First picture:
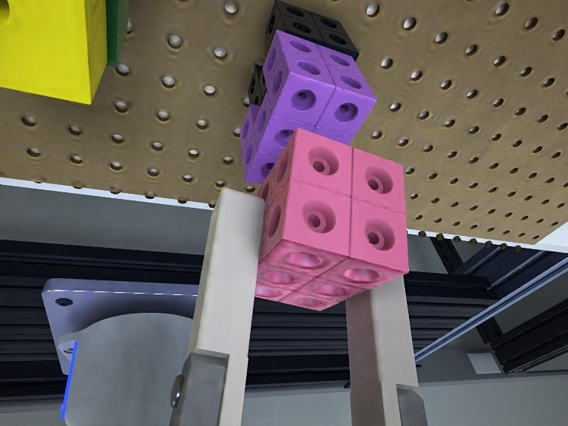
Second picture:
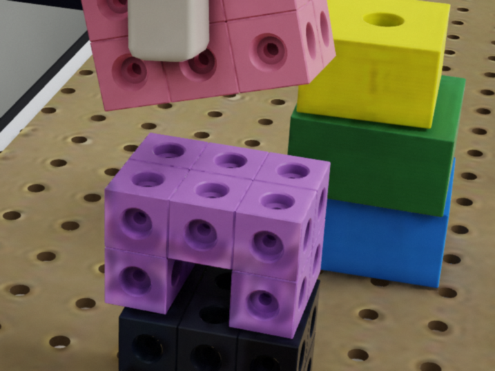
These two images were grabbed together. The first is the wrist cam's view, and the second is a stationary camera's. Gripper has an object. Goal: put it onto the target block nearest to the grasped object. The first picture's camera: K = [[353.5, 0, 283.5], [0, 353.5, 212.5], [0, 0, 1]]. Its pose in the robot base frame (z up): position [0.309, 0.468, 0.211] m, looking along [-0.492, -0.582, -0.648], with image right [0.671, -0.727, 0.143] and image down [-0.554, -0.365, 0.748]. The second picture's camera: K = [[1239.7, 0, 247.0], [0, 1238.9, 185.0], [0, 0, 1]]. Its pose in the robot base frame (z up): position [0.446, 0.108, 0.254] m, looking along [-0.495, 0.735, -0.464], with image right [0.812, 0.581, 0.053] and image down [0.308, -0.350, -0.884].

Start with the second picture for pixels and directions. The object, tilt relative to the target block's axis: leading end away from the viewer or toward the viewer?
toward
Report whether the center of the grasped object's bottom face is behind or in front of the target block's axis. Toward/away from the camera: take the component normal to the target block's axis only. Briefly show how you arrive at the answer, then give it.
The second picture: leading end at (223, 83), target block at (221, 174)
The first picture: leading end at (314, 189), target block at (306, 143)
Let g be the gap along the axis, d the offset away from the second picture's camera, and s the offset to the right in the second picture
s ≈ -0.5 mm
In the second picture it looks 26.4 mm out along the axis: 0.89 g + 0.46 d = 26.4
In the first picture it looks -1.7 mm across the axis (right is positive): -0.92 d + 0.39 s = -1.7
Solving: g = 28.8 mm, d = 1.6 mm
=> behind
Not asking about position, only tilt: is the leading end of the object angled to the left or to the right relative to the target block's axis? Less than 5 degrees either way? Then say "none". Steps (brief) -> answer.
Leading end at (223, 83)
20 mm back along its center line: (210, 15)
If it were straight, that would be at (226, 18)
The difference has a component of 16.2 px to the left
At about 3.51 px/mm, that's 16.2 / 3.51 = 4.6 mm
Its rear end leans asin(4.6 / 20) = 13° that way, so its leading end points to the right
=> right
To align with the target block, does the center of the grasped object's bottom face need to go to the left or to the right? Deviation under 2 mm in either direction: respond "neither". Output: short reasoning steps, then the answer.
Leading end at (223, 83), target block at (221, 174)
Gap along the axis ≈ 28.8 mm
Pushed straight on, it lands at (219, 171)
Its miss has a component of 1.7 px to the left
Scale that way ≈ 3.33 px/mm
Offset = 1.7 / 3.33 = 0.5 mm
=> neither
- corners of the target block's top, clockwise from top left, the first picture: (289, 71), (378, 99), (317, 195), (243, 182)
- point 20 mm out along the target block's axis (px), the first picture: (314, 173)
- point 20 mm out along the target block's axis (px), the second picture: (224, 113)
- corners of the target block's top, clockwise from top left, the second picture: (148, 131), (332, 161), (303, 223), (102, 188)
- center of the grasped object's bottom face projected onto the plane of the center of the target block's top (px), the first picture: (302, 144)
